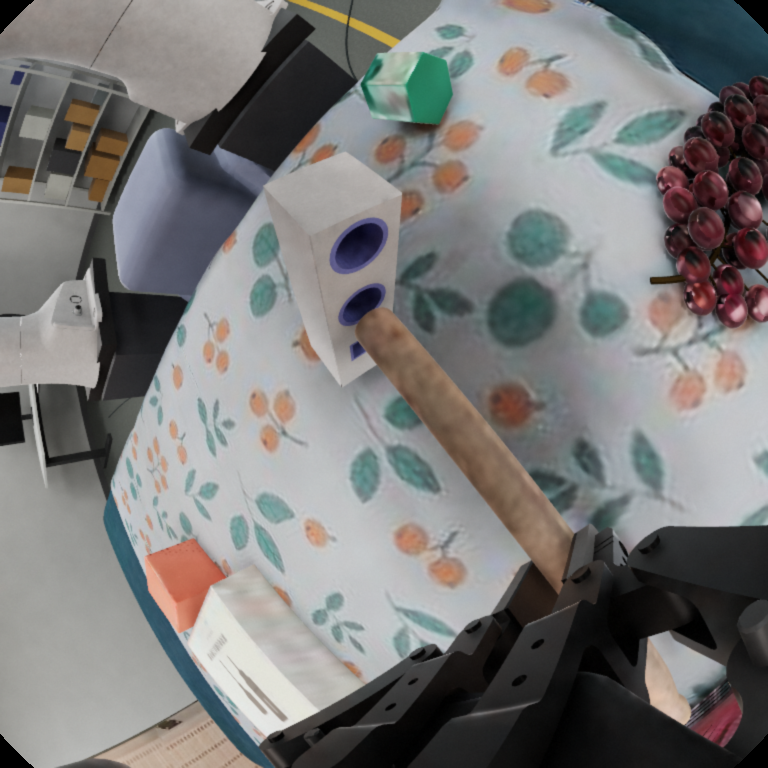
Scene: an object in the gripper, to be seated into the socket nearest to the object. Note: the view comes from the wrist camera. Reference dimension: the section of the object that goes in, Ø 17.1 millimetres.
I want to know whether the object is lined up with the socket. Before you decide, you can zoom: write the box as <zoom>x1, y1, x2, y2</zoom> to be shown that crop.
<zoom>310, 240, 490, 420</zoom>
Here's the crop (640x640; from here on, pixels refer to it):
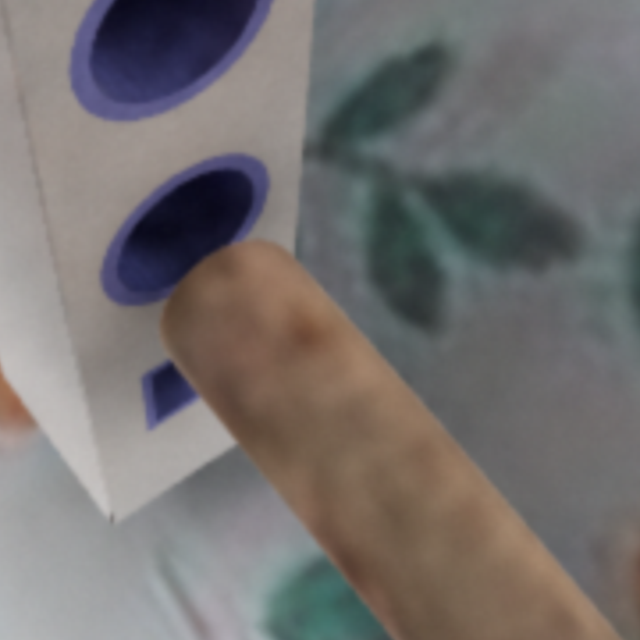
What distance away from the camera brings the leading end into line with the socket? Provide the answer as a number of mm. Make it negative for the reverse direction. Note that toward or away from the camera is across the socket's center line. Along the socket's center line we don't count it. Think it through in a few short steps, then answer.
Leading end at (206,277), socket at (186,232)
Gap along the axis ≈ 4.9 mm
Pushed straight in, it lands at (180,247)
Its miss has a component of 7.5 px further from the camera
Scale that way ≈ 4.39 px/mm
Offset = 7.5 / 4.39 = 1.7 mm
=> -1.7
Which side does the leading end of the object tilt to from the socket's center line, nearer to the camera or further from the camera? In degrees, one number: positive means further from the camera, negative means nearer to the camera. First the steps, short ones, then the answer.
If it were straight, the object would be seen about 63° from end-on
It's seen about 63° from end-on
Its rear end leans 63 - 63 = 0°
=> 0
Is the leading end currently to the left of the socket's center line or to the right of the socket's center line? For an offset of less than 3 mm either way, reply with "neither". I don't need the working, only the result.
neither
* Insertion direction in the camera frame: [-0.59, -0.75, 0.29]
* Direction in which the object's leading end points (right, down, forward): [-0.59, -0.75, 0.29]
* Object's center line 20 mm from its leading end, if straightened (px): (318,410)
